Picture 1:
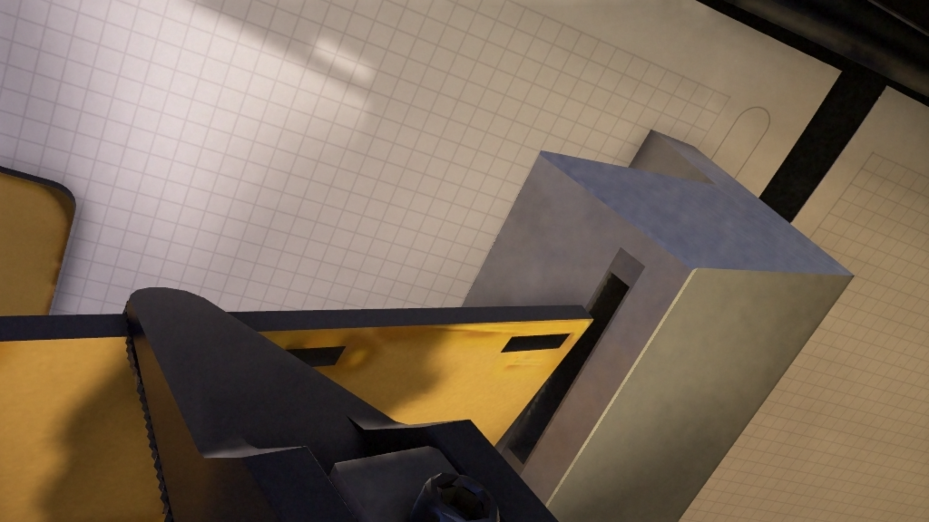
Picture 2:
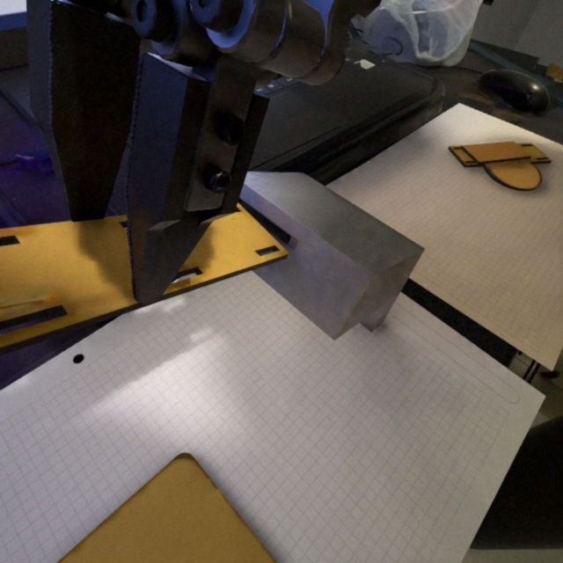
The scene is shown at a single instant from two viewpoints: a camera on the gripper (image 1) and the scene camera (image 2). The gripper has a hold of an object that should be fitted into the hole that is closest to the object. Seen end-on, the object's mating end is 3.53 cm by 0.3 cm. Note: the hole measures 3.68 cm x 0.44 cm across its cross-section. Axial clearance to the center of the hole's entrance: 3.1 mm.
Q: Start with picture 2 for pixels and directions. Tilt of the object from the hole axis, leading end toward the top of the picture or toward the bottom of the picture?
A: up
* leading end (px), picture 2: (261, 229)
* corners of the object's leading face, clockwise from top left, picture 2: (238, 202), (289, 253), (286, 258), (235, 207)
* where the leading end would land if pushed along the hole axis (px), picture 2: (266, 228)
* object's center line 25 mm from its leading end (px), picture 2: (219, 238)
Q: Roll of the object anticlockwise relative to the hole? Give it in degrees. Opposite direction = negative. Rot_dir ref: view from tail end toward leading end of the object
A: -9
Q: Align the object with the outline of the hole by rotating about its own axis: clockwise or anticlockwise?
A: anticlockwise
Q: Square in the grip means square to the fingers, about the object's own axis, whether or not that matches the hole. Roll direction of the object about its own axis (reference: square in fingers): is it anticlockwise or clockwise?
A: clockwise
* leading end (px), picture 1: (530, 387)
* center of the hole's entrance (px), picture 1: (564, 371)
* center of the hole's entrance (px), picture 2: (260, 218)
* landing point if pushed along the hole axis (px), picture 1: (542, 386)
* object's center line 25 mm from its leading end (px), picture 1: (413, 402)
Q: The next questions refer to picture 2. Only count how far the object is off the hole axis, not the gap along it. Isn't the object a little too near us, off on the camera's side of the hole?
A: Yes
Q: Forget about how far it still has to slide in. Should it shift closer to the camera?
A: No
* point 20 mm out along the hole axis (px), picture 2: (227, 223)
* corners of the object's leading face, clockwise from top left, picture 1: (584, 304), (596, 318), (482, 461), (473, 447)
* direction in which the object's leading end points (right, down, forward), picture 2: [0.61, -0.26, 0.75]
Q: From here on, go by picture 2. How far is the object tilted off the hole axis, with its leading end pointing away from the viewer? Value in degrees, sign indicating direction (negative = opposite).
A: 0
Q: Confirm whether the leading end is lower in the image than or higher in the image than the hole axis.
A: lower
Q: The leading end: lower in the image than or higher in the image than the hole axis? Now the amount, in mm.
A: 4.7 mm lower
